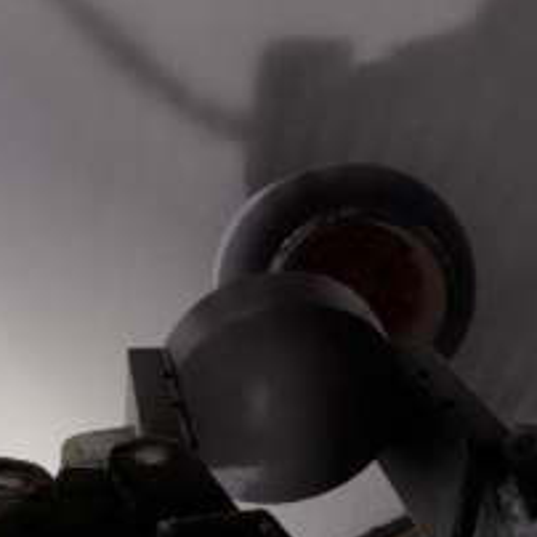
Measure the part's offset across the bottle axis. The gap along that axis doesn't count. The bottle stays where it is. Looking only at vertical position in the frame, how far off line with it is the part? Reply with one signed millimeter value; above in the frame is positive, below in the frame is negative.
-10 mm
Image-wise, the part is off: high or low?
Low
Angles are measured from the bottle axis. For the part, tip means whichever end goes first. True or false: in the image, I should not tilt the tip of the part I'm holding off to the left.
True
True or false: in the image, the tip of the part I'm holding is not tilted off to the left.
False
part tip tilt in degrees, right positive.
-8
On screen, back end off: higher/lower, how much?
Lower, 22°
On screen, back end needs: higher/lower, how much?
Higher, 22°
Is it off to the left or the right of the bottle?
left
